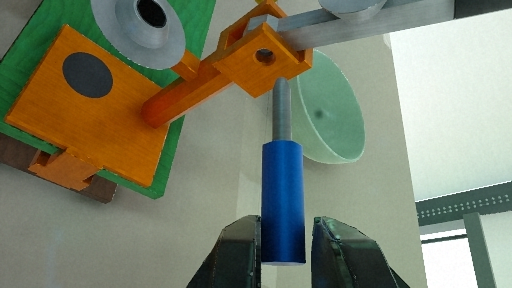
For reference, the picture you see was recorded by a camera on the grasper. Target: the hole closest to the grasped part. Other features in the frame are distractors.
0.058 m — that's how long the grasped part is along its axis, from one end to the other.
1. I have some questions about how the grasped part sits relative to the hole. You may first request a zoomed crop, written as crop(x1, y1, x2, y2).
crop(200, 20, 350, 170)
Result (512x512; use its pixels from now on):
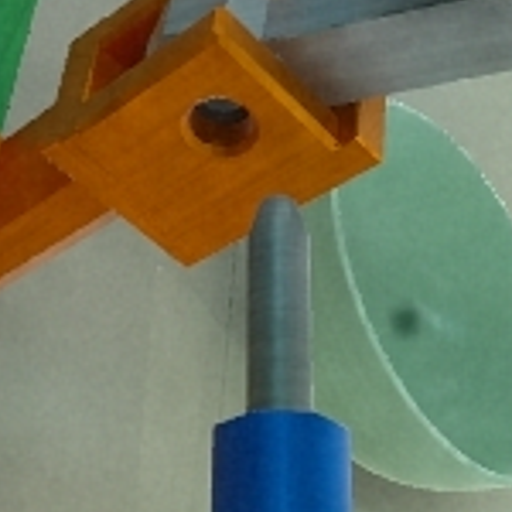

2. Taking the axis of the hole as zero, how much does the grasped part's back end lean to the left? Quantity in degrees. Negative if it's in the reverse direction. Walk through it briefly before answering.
Leading end at [278, 203]
30 mm back along its center line: [279, 494]
If it were straight, that would be at [248, 466]
The difference has a component of 37.0 px to the right
At about 11.63 px/mm, that's 37.0 / 11.63 = 3.2 mm
Its back end leans asin(3.2 / 30) = 6° that way, so its leading end points to the left
Final answer: -6

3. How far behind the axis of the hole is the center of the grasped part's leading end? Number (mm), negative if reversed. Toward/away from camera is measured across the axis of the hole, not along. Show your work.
Leading end at [278, 203], hole at [219, 127]
Gap along the axis ≈ 10.1 mm
Pushed straight in, it lands at [286, 129]
Its miss has a component of 6.3 px toward the viewer
Scale that way ≈ 7.27 px/mm
Offset = 6.3 / 7.27 = 0.9 mm
Final answer: -0.9

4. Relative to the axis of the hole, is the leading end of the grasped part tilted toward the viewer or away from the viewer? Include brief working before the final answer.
If it were straight, the grasped part would be seen about 47° from end-on
It's seen about 57° from end-on
Its back end leans 57 - 47 = 10° away from the viewer, so its leading end points toward the viewer
Final answer: toward
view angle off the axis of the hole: 44 degrees
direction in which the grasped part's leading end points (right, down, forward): [0.02, -0.92, 0.39]
